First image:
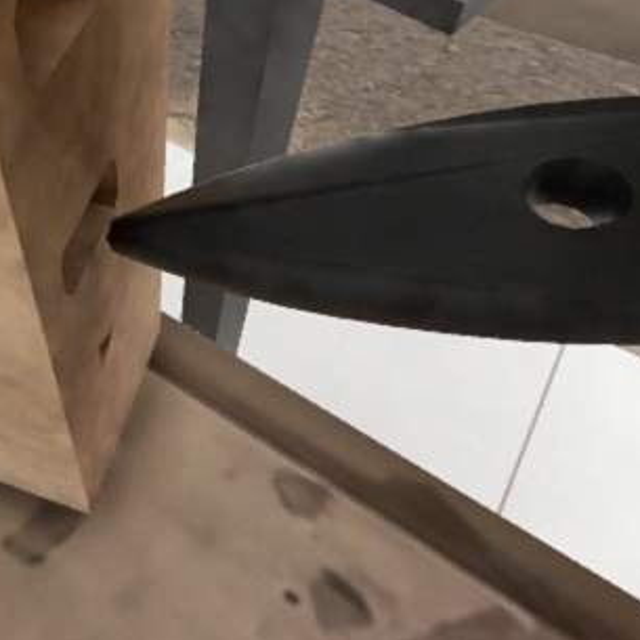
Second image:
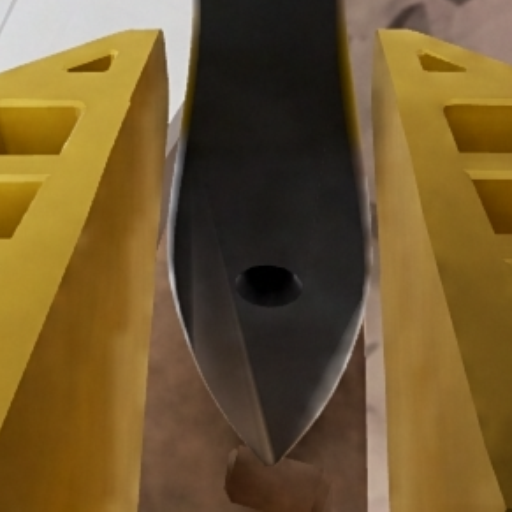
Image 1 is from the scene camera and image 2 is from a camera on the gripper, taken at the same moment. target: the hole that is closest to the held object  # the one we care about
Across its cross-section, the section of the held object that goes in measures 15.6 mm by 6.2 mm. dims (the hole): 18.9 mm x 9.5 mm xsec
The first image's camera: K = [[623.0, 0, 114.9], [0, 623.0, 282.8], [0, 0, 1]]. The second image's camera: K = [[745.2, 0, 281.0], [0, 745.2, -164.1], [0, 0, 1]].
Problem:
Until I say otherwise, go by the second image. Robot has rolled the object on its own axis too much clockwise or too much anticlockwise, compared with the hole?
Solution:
anticlockwise
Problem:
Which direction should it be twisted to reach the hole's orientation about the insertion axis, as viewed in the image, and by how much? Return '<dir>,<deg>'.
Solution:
clockwise,4
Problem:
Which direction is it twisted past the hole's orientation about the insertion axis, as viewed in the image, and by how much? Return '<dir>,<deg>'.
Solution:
counterclockwise,4
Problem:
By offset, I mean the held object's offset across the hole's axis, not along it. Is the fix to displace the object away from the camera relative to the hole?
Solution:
No
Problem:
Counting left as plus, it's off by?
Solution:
3.2 mm
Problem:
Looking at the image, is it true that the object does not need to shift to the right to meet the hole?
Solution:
No
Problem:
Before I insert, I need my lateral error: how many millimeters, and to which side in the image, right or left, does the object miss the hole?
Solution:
3.2 mm, left
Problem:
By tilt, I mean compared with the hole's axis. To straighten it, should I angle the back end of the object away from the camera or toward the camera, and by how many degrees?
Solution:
Away from the camera, 14 degrees
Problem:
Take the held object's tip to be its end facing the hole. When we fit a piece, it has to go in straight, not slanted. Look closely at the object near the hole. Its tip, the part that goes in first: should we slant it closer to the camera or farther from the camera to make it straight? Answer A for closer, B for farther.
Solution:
A
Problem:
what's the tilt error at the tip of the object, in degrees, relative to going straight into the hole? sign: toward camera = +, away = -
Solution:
-14°
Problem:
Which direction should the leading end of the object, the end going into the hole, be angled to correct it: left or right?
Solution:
left
